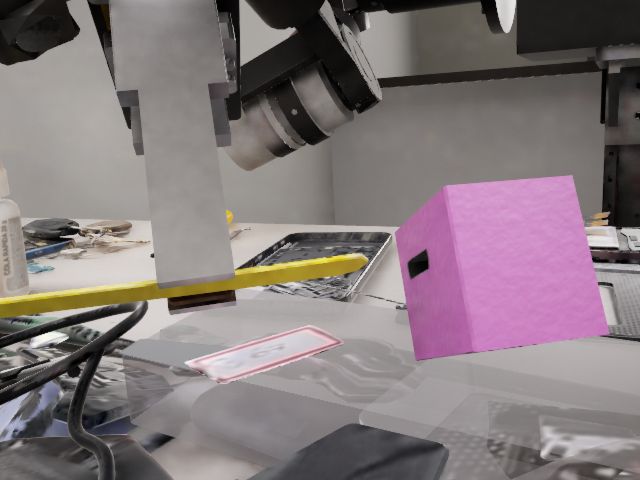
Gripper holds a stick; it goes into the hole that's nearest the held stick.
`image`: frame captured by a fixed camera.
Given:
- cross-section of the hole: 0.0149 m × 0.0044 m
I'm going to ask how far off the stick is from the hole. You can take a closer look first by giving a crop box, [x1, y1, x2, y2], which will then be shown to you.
[190, 100, 460, 370]
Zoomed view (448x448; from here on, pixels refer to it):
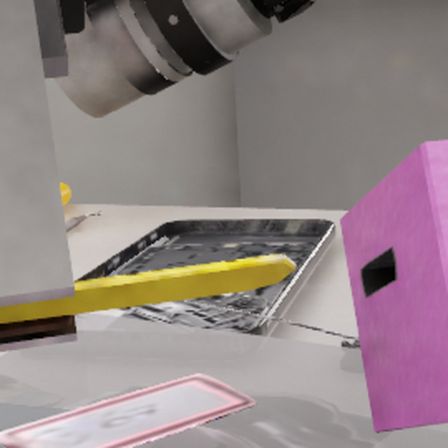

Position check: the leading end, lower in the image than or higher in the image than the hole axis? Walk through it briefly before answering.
Leading end at (294, 268), hole at (378, 273)
Gap along the axis ≈ 12.0 mm
Pushed straight in, it lands at (373, 260)
Its miss has a component of 13.4 px toward the top of the picture
Scale that way ≈ 6.86 px/mm
Offset = 13.4 / 6.86 = 2.0 mm
Answer: higher

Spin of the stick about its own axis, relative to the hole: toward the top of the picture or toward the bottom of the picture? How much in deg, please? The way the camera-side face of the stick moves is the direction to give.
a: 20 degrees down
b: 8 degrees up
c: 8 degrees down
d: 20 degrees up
b

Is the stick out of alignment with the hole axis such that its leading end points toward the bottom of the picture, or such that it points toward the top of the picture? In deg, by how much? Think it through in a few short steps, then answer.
Leading end at (294, 268)
20 mm back along its center line: (157, 284)
If it were straight, that would be at (157, 282)
The difference has a component of 2.3 px toward the bottom of the picture
At about 7.1 px/mm, that's 2.3 / 7.1 = 0.3 mm
Its back end leans asin(0.3 / 20) = 1° that way, so its leading end points toward the top of the picture
Answer: up, 1 degree

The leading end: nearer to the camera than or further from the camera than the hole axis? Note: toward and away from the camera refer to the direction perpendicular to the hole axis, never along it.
further

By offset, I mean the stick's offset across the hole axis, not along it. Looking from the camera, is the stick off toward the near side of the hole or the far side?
Far side

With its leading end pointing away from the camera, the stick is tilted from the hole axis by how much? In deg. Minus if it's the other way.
0

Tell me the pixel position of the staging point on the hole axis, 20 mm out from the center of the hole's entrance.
(244, 287)

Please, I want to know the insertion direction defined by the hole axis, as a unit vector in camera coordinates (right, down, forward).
[0.98, -0.09, 0.18]

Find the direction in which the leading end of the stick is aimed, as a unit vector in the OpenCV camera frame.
[0.98, -0.11, 0.17]

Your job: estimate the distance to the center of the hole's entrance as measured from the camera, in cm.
14.8 cm

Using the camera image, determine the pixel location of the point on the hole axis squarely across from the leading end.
(298, 281)

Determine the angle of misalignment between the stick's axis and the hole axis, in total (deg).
1 degree
